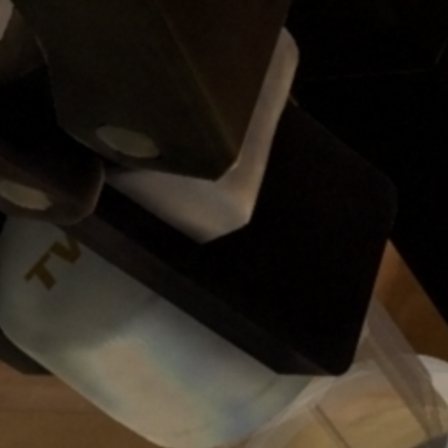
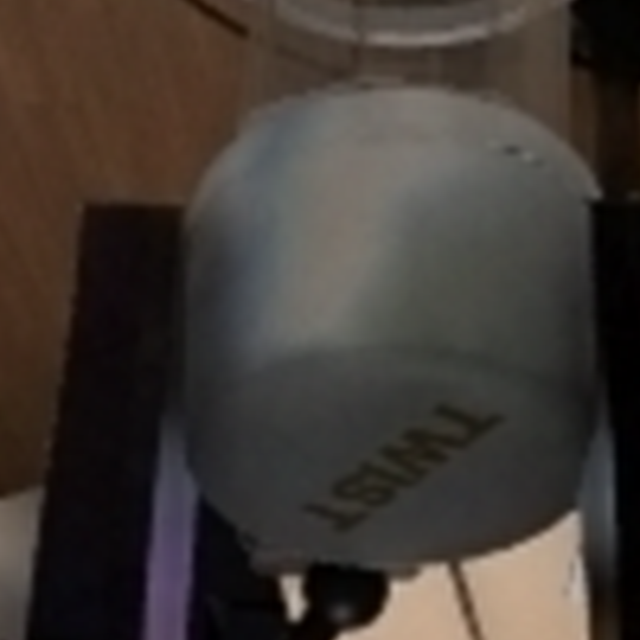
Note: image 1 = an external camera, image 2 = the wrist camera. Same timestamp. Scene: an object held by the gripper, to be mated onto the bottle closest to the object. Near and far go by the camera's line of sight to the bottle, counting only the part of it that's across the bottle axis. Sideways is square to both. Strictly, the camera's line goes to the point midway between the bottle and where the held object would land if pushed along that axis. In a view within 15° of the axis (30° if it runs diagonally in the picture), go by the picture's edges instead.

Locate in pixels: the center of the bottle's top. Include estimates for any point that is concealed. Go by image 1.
(261,349)

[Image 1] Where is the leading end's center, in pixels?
(231,312)

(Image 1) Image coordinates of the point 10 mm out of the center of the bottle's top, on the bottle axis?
(214,287)

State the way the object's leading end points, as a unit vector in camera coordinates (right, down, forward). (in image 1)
[0.58, 0.42, 0.70]

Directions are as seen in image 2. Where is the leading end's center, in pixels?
(396,232)

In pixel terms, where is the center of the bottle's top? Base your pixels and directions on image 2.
(400,161)

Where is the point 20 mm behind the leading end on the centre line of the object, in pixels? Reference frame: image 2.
(392,450)

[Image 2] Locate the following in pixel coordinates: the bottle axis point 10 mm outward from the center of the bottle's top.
(395,277)

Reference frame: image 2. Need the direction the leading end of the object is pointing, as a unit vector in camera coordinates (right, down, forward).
[0.01, -0.64, 0.77]

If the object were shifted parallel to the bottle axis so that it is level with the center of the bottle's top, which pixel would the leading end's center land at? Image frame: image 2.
(399,159)

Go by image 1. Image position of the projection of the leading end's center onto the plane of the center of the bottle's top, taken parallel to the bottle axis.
(260,350)

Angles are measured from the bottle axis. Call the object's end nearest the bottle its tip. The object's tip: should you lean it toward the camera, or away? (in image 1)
toward

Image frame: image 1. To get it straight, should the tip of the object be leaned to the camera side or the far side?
Lean it 8° to the camera side.

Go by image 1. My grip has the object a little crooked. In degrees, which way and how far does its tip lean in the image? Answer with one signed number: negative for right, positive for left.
-13°

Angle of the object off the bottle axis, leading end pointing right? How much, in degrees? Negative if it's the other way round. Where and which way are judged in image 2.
-1

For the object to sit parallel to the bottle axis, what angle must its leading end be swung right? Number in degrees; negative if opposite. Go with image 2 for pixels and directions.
1
